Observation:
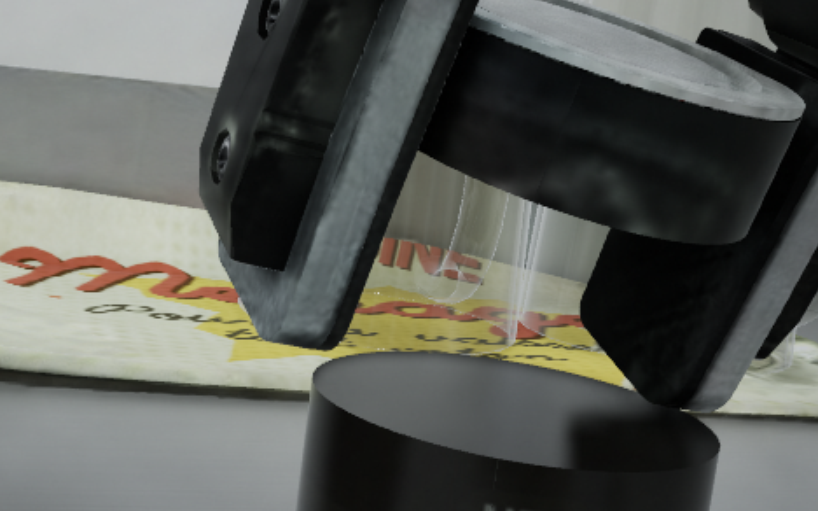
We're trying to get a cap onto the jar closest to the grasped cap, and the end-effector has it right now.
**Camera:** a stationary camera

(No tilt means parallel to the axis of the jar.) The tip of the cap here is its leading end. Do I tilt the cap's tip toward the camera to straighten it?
Yes.
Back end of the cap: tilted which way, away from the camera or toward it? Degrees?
Toward the camera, 10°
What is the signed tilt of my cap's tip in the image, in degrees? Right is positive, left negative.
-13°
